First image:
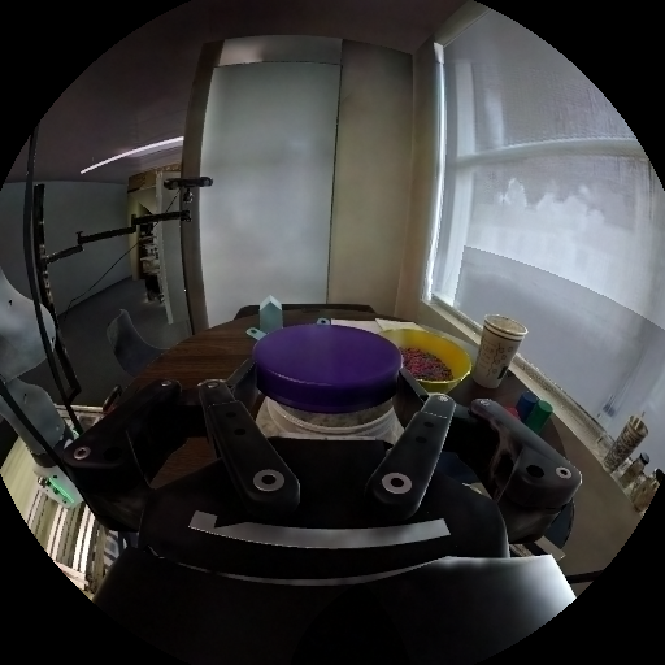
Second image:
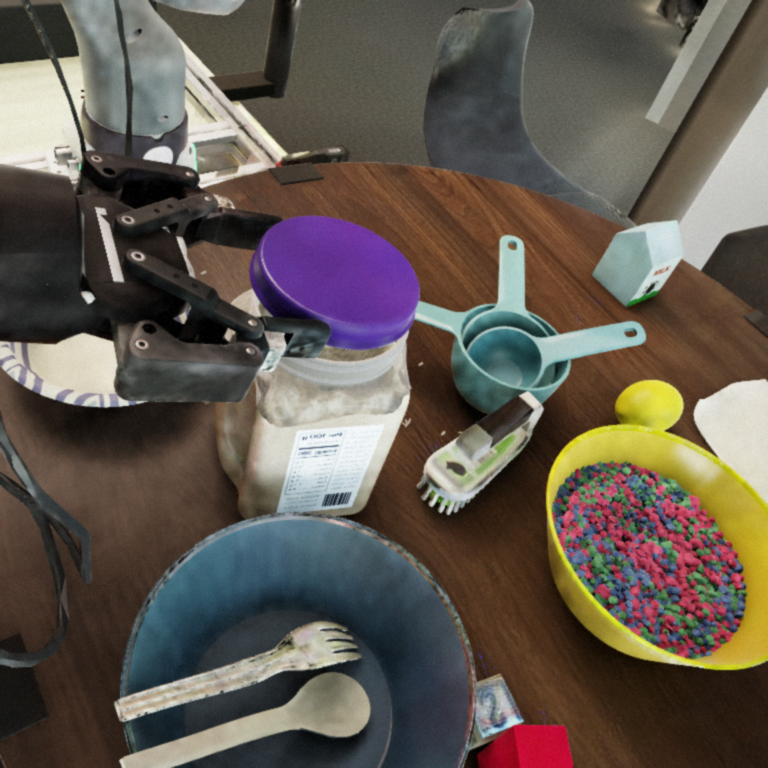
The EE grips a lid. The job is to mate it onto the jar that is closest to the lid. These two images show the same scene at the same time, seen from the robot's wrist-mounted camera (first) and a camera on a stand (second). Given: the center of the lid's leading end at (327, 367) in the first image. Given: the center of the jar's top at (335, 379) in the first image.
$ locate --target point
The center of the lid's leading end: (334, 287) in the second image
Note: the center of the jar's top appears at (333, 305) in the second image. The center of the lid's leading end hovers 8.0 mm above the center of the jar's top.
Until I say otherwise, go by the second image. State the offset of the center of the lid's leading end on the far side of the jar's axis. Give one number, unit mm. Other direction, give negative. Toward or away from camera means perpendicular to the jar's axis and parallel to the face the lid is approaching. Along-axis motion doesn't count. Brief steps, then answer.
The second image: bottom at (334, 287), jar at (333, 305)
The first image: bottom at (327, 367), jar at (335, 379)
Let g be the gap along the axis, d the offset away from the second image's camera, and s the offset to the right in the second image
s ≈ -1.8 mm
In the second image it looks 9.6 mm out along the axis: 0.74 g + 0.67 d = 9.6
In the first image it looks -5.8 mm across the axis (right is positive): -0.91 d + 0.43 s = -5.8
Solving: g = 8.0 mm, d = 5.5 mm
So: 5.5
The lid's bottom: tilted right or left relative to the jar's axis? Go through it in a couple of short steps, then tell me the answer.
Bottom at (334, 287)
10 mm back along its center line: (339, 273)
If it were straight, that would be at (338, 273)
The difference has a component of 1.5 px right
At about 1.85 px/mm, that's 1.5 / 1.85 = 0.8 mm
Its top leans asin(0.8 / 10) = 5° that way, so its bottom points left
So: Left
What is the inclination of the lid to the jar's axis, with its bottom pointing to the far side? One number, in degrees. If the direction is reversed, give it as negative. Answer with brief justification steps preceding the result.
Bottom at (334, 287)
10 mm back along its center line: (339, 273)
If it were straight, that would be at (338, 273)
The difference has a component of 0.6 px to the far side
At about 1.19 px/mm, that's 0.6 / 1.19 = 0.5 mm
Its top leans asin(0.5 / 10) = 3° that way, so its bottom points to the near side
So: -3
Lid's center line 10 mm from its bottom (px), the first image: (327, 353)
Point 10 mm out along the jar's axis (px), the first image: (336, 366)
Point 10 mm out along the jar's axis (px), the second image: (336, 292)
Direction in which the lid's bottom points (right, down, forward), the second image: [-0.32, 0.65, 0.69]
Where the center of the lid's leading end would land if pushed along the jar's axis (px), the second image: (331, 297)
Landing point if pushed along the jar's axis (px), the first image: (326, 377)
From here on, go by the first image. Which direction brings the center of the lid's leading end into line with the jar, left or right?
Right
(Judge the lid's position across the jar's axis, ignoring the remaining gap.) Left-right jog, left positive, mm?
-5.8 mm
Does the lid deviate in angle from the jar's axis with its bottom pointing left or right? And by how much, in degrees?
0°
